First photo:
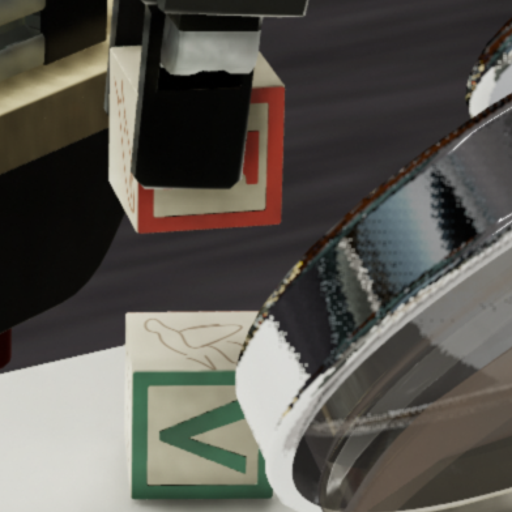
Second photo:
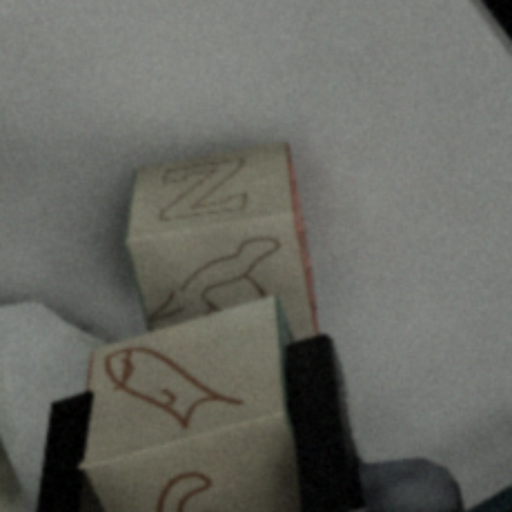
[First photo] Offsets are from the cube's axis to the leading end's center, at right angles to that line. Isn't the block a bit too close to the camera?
Yes
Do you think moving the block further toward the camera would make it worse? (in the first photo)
Yes
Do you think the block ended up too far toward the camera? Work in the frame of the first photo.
Yes
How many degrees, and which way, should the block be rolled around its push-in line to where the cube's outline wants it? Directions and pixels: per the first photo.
9° clockwise.
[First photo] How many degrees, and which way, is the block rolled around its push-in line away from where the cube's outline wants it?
9° counterclockwise.
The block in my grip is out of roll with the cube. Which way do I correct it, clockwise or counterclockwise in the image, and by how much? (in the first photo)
Clockwise, by 9°.
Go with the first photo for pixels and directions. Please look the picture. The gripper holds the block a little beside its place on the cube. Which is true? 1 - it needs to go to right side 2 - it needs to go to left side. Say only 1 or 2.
1
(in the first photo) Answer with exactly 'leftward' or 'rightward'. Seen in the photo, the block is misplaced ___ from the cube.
leftward
